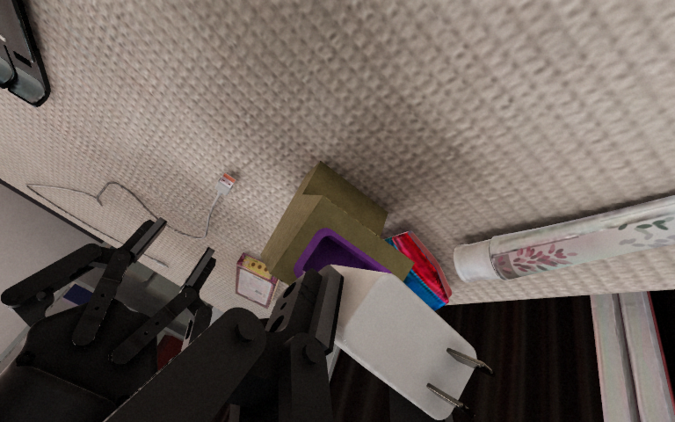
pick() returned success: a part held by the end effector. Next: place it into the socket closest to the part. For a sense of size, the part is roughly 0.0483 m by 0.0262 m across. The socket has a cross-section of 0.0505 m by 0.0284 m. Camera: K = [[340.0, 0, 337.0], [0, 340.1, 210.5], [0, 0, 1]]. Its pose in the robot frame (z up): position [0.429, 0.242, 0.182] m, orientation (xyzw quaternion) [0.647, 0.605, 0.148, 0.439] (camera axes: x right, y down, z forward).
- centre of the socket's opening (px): (346,274)
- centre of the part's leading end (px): (350,316)
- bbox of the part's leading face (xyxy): [291, 259, 402, 373]
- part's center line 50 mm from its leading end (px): (417,348)
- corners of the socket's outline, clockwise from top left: (326,231), (390,276), (365,315), (298,273)
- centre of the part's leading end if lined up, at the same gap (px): (381,299)
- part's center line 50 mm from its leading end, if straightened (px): (406,373)
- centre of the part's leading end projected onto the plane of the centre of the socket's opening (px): (321,287)

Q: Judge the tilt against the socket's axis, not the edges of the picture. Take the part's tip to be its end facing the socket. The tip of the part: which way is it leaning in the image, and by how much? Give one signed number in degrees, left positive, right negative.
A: 5°

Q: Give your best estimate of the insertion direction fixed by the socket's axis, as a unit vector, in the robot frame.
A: [0.59, -0.65, -0.48]

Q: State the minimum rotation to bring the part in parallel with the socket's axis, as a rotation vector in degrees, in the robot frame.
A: [7, 6, -1]

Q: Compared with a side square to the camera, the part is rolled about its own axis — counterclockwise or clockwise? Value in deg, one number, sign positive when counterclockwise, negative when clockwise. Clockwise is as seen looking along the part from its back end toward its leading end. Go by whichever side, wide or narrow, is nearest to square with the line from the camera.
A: -13

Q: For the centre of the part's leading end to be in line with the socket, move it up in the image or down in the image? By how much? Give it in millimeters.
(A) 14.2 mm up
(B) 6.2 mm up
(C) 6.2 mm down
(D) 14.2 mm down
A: B

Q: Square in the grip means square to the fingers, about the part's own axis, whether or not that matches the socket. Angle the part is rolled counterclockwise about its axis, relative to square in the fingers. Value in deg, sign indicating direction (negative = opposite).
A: 0

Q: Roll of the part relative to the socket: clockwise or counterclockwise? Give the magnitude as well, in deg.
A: clockwise, 7 deg

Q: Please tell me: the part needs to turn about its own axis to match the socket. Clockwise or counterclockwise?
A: counterclockwise

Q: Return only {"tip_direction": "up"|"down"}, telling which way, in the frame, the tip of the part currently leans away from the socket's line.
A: {"tip_direction": "down"}

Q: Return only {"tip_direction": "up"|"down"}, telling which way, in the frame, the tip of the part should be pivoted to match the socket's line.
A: {"tip_direction": "up"}

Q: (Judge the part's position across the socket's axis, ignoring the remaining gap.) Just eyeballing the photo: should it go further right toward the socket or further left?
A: It should go further right.

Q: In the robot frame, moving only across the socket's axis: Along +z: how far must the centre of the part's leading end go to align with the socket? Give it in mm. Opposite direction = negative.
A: -12.1
